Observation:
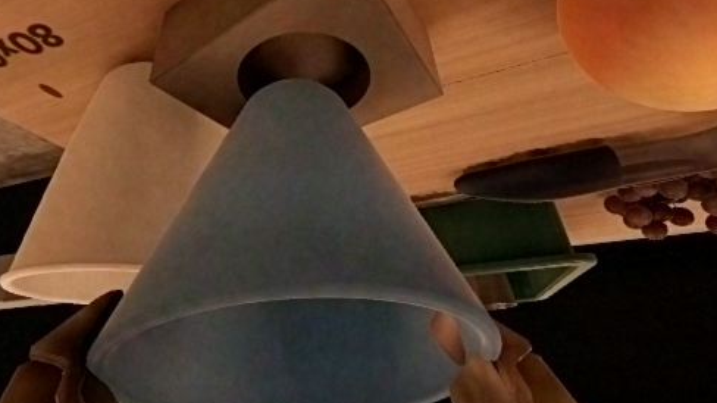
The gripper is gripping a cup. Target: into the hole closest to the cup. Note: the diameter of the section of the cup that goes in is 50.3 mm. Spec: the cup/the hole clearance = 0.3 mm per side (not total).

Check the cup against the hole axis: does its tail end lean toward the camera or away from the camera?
Toward

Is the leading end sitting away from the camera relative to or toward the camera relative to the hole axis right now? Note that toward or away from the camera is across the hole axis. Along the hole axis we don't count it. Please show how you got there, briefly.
Leading end at (296, 122), hole at (304, 83)
Gap along the axis ≈ 10.2 mm
Pushed straight in, it lands at (295, 102)
Its miss has a component of 18.4 px away from the camera
Scale that way ≈ 1.61 px/mm
Offset = 18.4 / 1.61 = 11.4 mm
Answer: Away

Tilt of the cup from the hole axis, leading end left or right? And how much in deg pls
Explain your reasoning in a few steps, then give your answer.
Leading end at (296, 122)
50 mm back along its center line: (298, 224)
If it were straight, that would be at (297, 246)
The difference has a component of 1.9 px right
At about 3.16 px/mm, that's 1.9 / 3.16 = 0.6 mm
Its tail end leans asin(0.6 / 50) = 1° that way, so its leading end points left
Answer: 1 deg left

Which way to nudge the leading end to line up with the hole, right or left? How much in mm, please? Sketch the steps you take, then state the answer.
Leading end at (296, 122), hole at (304, 83)
Gap along the axis ≈ 10.2 mm
Pushed straight in, it lands at (295, 102)
Its miss has a component of 9.2 px left
Scale that way ≈ 2.51 px/mm
Offset = 9.2 / 2.51 = 3.7 mm
Answer: 3.7 mm right

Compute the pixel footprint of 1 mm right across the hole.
2.6

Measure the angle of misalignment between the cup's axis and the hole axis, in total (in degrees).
18
